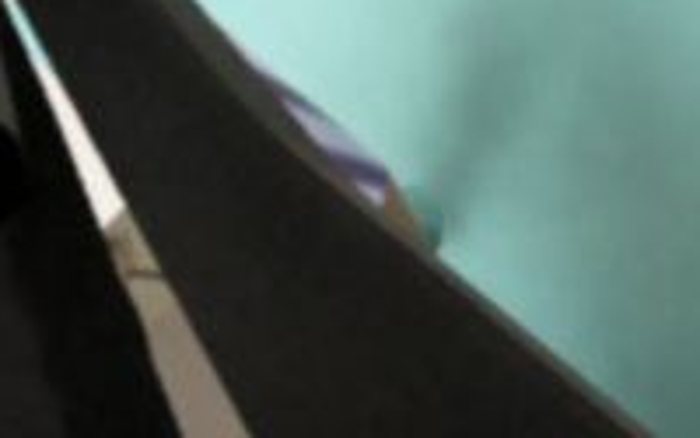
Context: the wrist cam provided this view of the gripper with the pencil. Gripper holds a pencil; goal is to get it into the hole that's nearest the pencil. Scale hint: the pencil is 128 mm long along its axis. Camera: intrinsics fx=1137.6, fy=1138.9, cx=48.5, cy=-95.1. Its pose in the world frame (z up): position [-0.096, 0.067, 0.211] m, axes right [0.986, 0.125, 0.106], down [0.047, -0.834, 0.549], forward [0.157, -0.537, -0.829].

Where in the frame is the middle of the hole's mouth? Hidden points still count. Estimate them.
(403, 233)
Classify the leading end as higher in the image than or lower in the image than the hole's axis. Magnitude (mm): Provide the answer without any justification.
0.6 mm lower
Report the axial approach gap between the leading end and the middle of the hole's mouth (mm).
2.9
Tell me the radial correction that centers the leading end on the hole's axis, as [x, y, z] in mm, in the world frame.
[-0.9, -1.9, -4.0]
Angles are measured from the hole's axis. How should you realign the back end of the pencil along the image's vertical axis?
Tilt it down
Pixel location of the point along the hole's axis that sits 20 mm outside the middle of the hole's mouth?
(231, 160)
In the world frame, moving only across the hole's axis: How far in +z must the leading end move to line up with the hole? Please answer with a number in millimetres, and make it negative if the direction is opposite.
-4.0
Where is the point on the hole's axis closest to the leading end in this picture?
(379, 223)
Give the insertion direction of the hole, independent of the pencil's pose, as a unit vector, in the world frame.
[0.90, -0.44, 0.00]
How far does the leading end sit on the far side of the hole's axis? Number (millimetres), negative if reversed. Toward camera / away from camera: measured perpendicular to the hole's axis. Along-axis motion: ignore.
-4.4
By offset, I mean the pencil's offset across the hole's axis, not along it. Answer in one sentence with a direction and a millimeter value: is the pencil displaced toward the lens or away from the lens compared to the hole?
It is displaced 4.4 mm toward the lens.
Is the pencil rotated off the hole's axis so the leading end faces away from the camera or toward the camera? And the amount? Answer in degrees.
2° away
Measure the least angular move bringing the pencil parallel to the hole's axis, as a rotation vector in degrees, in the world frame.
[2, 5, 11]
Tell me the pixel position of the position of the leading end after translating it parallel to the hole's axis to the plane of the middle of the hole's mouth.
(436, 254)
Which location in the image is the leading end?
(412, 244)
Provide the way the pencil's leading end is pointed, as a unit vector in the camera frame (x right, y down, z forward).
[0.72, 0.59, 0.37]
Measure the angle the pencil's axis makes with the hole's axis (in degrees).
12
